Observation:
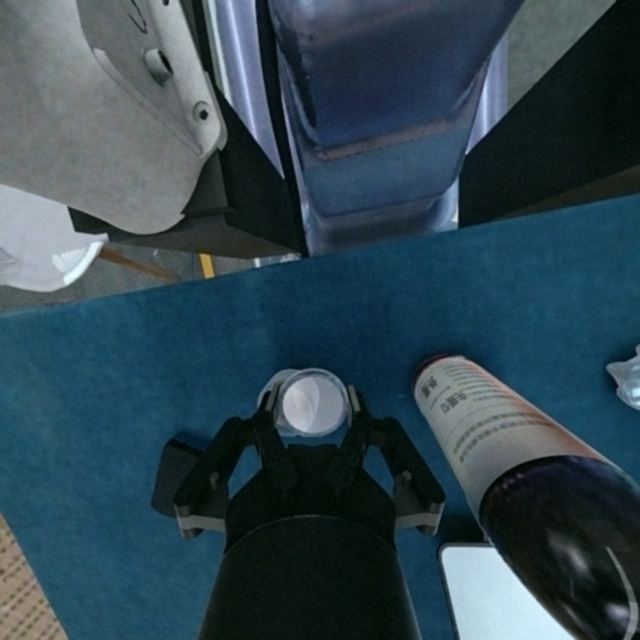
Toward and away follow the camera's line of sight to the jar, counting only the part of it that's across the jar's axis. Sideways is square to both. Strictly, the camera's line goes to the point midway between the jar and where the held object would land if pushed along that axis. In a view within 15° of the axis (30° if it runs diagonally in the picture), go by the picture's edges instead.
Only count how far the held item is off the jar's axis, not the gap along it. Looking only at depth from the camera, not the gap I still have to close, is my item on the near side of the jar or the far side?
It's on the near side.

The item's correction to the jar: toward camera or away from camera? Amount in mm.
Away from camera, 30 mm.

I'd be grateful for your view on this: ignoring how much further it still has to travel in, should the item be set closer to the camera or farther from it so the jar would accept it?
farther

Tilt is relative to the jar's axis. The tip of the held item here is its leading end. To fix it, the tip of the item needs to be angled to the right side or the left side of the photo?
It needs to be angled to the right side.

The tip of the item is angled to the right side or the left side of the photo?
It is angled to the left side.

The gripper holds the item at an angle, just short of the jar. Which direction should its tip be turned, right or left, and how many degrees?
Right, 7 degrees

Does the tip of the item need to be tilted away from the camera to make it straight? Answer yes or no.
no

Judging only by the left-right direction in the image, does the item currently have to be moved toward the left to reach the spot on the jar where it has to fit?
Yes
